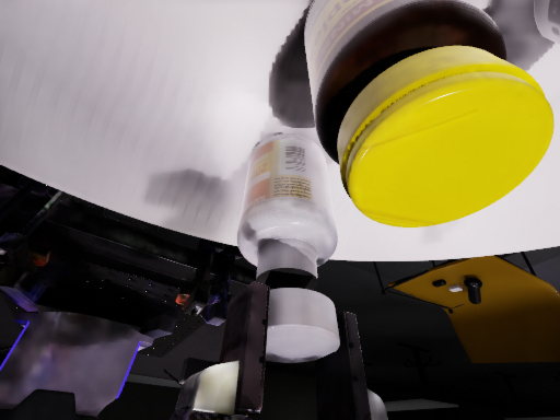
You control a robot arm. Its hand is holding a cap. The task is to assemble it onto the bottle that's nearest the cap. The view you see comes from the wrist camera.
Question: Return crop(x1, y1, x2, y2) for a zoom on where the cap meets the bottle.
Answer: crop(210, 220, 370, 380)
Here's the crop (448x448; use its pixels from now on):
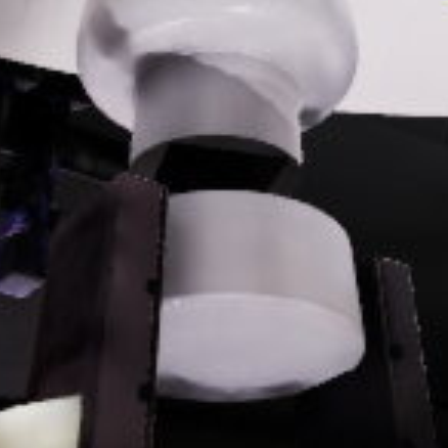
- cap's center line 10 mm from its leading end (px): (223, 323)
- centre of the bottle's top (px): (215, 177)

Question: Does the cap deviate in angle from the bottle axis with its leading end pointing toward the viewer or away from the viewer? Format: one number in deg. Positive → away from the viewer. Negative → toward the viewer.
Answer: 5

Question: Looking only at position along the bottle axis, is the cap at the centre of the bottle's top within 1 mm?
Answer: no
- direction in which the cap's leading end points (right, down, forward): [0.01, -0.68, 0.73]
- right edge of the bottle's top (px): (303, 178)
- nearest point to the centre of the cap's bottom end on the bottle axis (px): (215, 272)
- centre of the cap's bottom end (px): (222, 256)

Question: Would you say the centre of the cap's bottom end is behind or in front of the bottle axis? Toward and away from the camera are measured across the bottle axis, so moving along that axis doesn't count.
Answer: in front
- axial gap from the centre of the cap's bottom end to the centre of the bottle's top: 16.5 mm
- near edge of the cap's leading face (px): (222, 190)
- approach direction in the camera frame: [0.02, -0.75, 0.66]
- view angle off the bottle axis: 64°

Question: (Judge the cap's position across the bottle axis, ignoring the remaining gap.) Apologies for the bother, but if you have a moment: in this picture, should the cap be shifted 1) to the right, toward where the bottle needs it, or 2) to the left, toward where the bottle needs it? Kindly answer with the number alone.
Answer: 2

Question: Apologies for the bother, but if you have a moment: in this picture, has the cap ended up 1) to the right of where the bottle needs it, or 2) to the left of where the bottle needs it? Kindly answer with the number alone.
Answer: 1
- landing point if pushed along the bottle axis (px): (222, 158)
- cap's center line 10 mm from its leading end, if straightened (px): (222, 326)
